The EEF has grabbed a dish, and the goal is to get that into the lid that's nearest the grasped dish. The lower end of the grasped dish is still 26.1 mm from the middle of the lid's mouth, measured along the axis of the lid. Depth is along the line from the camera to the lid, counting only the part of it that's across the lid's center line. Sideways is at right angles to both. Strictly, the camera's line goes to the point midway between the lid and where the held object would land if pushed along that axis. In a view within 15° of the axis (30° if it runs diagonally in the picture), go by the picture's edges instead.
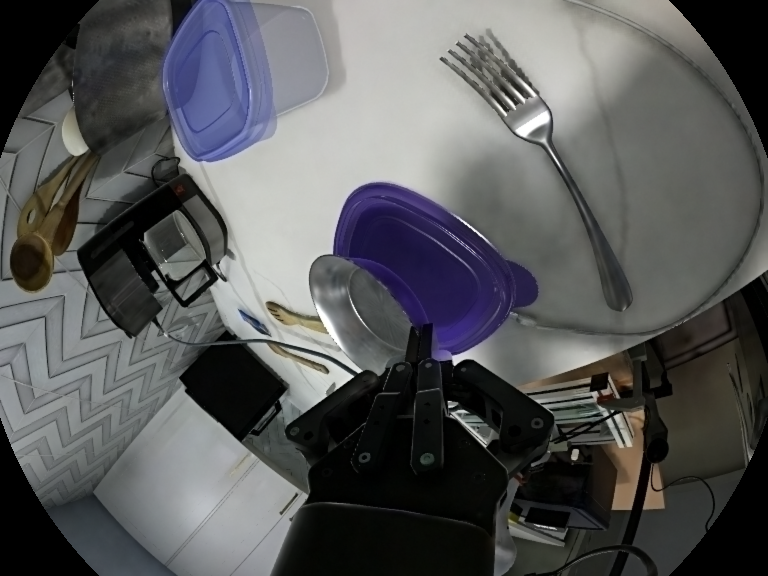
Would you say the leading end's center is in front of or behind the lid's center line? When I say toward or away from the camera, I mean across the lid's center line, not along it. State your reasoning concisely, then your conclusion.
Leading end at (385, 310), lid at (404, 289)
Gap along the axis ≈ 26.1 mm
Pushed straight in, it lands at (400, 291)
Its miss has a component of 4.1 px away from the viewer
Scale that way ≈ 0.68 px/mm
Offset = 4.1 / 0.68 = 6.0 mm
Answer: behind
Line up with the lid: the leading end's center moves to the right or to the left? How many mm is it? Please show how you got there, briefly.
Leading end at (385, 310), lid at (404, 289)
Gap along the axis ≈ 26.1 mm
Pushed straight in, it lands at (400, 291)
Its miss has a component of 2.2 px to the left
Scale that way ≈ 1.12 px/mm
Offset = 2.2 / 1.12 = 2.0 mm
Answer: 2.0 mm right
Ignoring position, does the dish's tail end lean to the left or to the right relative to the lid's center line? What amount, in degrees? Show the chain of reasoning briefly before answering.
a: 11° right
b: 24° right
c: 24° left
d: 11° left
Leading end at (385, 310)
30 mm back along its center line: (359, 330)
If it were straight, that would be at (365, 335)
The difference has a component of 7.0 px to the left
At about 1.26 px/mm, that's 7.0 / 1.26 = 5.6 mm
Its tail end leans asin(5.6 / 30) = 11° that way, so its leading end points to the right
Answer: d
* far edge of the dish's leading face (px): (369, 330)
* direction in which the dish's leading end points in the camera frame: [0.67, -0.49, 0.56]
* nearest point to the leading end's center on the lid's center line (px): (389, 309)
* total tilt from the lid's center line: 11°
